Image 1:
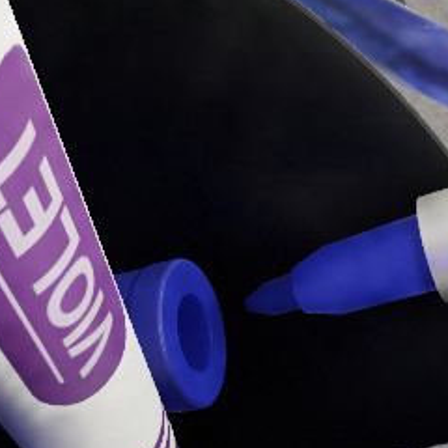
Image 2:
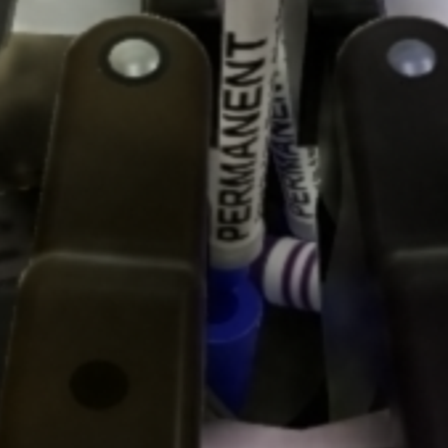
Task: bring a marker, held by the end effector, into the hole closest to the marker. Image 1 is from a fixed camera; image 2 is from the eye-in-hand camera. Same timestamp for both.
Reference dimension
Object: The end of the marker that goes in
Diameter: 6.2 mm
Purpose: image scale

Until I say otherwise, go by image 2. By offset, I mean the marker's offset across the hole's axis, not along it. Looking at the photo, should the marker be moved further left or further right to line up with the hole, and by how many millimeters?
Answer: Further left, 2.0 mm
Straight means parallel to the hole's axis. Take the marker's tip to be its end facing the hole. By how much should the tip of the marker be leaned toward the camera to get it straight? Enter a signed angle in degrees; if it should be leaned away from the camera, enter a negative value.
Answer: 6°
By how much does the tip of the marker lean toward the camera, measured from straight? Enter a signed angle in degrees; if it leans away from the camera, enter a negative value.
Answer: -6°
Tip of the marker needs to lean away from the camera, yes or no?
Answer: No
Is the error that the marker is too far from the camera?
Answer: No
